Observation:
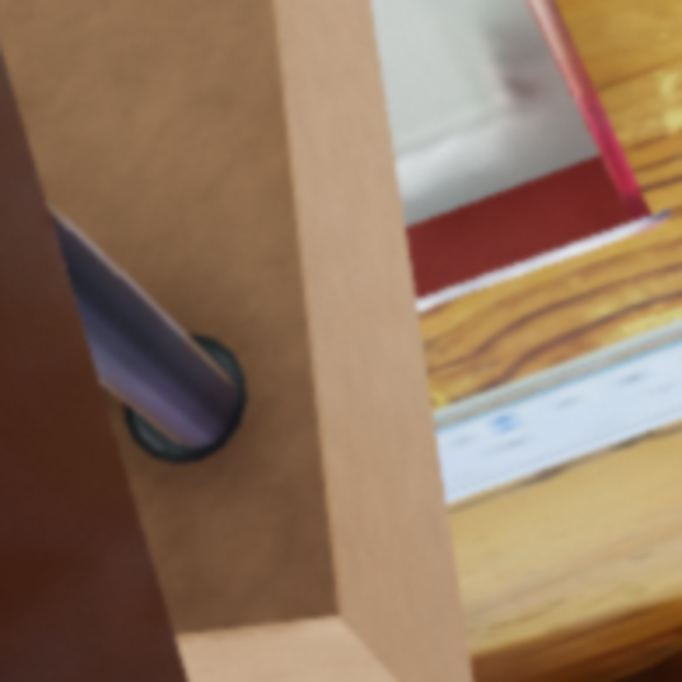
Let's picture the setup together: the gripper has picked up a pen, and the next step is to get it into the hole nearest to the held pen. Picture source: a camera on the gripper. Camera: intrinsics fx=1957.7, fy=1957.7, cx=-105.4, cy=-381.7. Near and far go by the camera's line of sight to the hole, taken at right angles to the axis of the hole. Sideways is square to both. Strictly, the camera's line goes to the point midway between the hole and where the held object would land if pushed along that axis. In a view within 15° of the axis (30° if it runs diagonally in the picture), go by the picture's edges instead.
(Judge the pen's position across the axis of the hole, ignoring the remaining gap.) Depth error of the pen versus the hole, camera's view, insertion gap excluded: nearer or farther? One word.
nearer

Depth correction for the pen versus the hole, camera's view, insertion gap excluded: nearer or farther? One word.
farther

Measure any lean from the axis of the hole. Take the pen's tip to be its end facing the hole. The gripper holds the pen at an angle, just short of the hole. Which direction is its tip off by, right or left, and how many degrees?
Right, 4 degrees

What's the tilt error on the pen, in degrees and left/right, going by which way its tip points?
4° right
